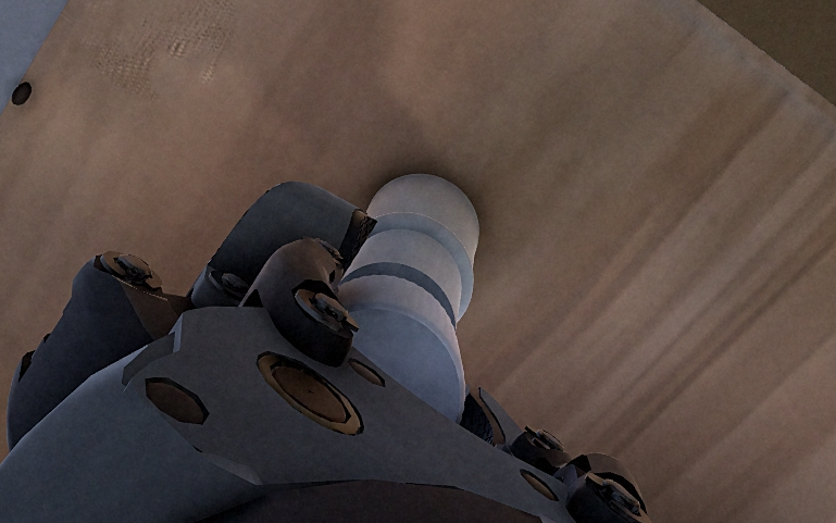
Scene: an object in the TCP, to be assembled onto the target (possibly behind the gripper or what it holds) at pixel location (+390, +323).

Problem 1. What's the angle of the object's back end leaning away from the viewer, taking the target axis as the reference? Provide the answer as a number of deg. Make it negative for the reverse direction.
-13
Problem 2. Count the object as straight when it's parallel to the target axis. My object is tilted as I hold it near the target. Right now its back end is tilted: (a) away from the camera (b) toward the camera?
b
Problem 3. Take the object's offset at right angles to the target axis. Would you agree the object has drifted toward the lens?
No
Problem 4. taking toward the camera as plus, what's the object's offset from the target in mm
-2.2 mm
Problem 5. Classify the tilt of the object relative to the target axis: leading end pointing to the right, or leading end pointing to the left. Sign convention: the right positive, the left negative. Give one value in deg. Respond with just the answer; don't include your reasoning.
-4
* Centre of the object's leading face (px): x=379, y=353
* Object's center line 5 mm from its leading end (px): x=378, y=360
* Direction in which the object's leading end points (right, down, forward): [0.02, -0.01, 1.00]
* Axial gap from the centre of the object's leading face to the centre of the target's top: 10.5 mm
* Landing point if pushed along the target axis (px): x=386, y=331
